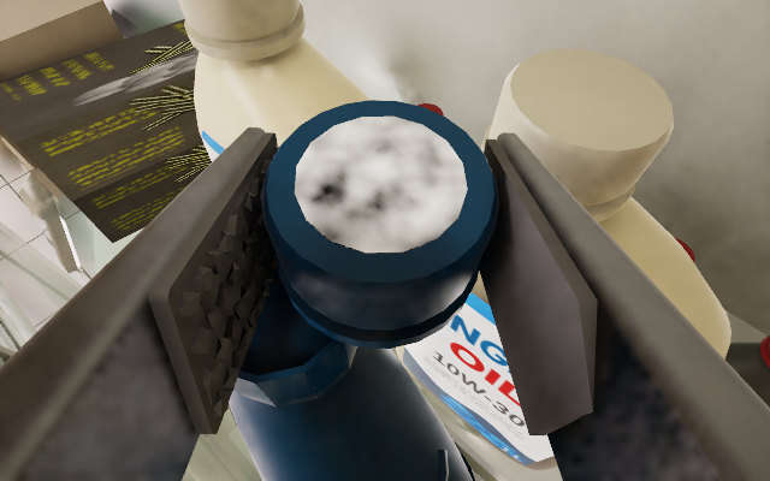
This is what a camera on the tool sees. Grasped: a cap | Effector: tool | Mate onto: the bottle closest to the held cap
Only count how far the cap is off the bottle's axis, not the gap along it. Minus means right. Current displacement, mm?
-24 mm
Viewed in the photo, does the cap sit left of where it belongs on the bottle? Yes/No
No
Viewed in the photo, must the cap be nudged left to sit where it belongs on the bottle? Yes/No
Yes
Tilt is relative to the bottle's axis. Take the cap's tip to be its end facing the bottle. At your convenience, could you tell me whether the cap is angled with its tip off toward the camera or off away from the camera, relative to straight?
Away
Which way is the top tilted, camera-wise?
Toward the camera.
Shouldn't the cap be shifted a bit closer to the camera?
Yes
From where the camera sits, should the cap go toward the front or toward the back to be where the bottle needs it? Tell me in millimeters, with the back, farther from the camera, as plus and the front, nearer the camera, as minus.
-2 mm
